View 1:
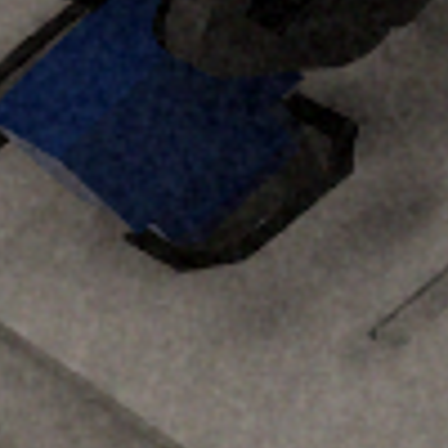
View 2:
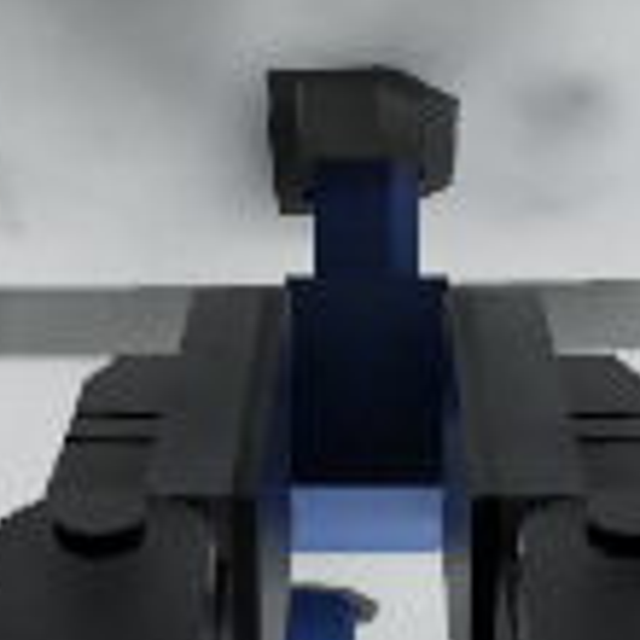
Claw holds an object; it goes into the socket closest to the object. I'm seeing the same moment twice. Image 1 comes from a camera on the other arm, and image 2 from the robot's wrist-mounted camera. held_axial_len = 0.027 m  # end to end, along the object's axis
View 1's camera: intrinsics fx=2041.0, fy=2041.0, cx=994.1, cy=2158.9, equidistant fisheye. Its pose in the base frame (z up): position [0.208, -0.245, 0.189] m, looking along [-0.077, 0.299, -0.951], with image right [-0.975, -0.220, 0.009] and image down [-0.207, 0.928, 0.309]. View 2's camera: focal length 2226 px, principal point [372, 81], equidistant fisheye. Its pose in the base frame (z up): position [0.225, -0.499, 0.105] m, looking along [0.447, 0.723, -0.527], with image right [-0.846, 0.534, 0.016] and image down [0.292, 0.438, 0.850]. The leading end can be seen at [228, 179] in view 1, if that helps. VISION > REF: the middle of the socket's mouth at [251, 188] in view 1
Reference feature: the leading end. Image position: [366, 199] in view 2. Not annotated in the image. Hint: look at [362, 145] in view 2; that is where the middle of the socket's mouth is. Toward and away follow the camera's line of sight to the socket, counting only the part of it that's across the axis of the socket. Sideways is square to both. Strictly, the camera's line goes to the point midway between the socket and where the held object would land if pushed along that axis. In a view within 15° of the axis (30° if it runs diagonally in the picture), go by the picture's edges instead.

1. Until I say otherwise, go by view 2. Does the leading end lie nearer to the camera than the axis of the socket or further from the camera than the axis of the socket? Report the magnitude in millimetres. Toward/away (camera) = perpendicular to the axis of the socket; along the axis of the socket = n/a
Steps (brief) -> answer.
View 2: leading end at [366, 199], socket at [362, 145]
View 1: leading end at [228, 179], socket at [251, 188]
Let g be the gap along the axis, d the offset away from view 2's camera, and s the offset to the right in view 2
s ≈ 0.3 mm
In view 2 it looks 4.3 mm out along the axis: 0.86 g + 0.5 d = 4.3
In view 1 it looks -1.5 mm across the axis (right is positive): -0.94 d + 0.33 s = -1.5
Solving: g = 4.0 mm, d = 1.7 mm
Answer: Further, 1.7 mm
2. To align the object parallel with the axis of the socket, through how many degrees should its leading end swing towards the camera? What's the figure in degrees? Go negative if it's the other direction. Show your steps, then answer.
If it were straight, the object would be seen about 61° from end-on
It's seen about 68° from end-on
Its tail end leans 68 - 61 = 7° further from the camera, so its leading end points nearer to the camera
Answer: -7
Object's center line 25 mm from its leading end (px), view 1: [114, 60]
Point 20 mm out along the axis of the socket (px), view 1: [186, 80]
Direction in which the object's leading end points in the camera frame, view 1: [0.08, -0.38, 0.92]
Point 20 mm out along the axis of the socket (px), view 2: [365, 373]
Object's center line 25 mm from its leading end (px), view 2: [366, 502]
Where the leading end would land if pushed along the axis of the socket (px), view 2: [365, 155]
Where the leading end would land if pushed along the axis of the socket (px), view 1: [240, 199]
